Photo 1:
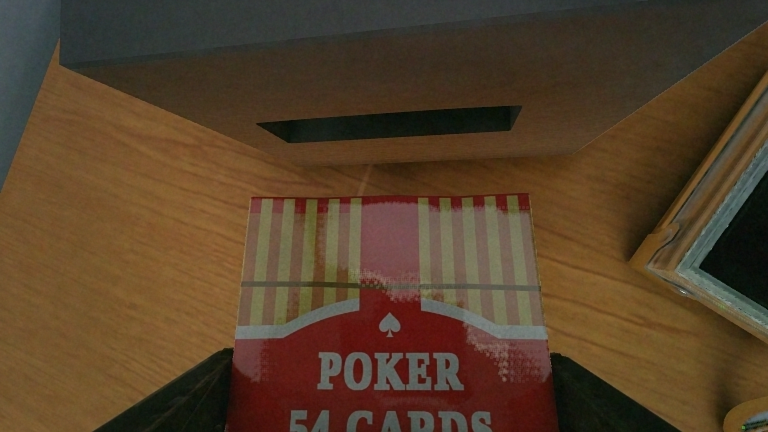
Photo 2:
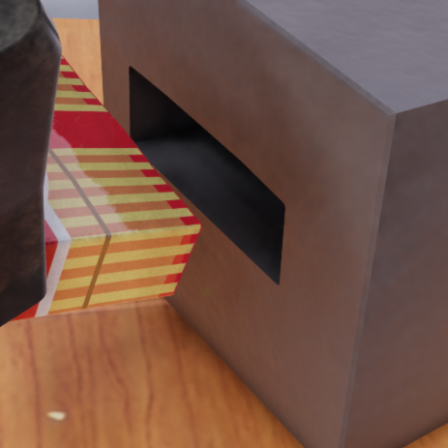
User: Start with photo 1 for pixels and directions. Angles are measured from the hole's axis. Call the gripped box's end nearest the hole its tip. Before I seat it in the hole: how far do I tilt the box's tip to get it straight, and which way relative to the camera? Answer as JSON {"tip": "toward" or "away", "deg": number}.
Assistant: {"tip": "toward", "deg": 15}
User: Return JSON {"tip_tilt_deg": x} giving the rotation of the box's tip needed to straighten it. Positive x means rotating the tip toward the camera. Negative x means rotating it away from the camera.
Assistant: {"tip_tilt_deg": 15}
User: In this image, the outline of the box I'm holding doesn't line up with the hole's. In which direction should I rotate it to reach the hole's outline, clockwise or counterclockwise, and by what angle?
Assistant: Counterclockwise, 9°.
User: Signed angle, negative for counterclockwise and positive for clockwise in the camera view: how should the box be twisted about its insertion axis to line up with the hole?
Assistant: -9°
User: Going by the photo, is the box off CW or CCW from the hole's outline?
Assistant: It's off 9° CW.
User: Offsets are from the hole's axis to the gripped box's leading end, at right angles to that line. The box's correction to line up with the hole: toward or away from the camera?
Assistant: Away
